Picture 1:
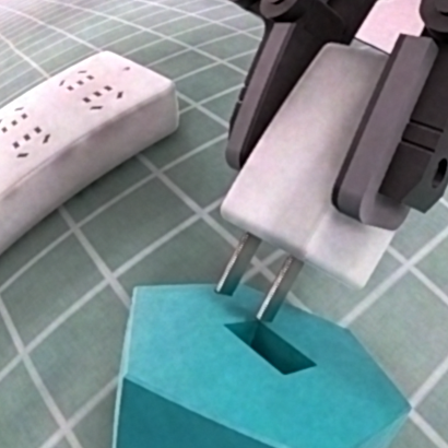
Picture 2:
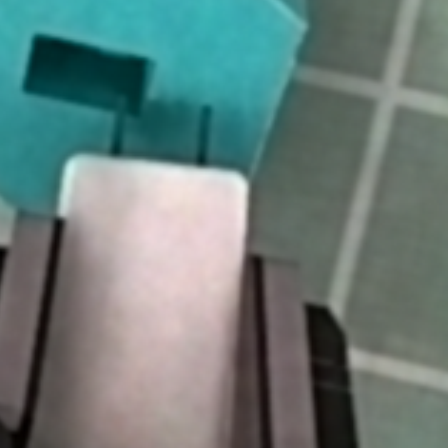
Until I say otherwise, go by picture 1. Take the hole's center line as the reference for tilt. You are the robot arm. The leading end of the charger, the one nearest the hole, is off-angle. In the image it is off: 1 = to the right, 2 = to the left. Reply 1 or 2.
2

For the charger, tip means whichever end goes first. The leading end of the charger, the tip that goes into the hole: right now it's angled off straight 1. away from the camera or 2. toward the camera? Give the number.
2

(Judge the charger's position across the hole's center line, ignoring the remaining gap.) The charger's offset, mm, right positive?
-8.4 mm

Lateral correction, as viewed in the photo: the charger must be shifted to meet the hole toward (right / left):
Right

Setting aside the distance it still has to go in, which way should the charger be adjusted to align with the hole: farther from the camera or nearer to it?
Nearer
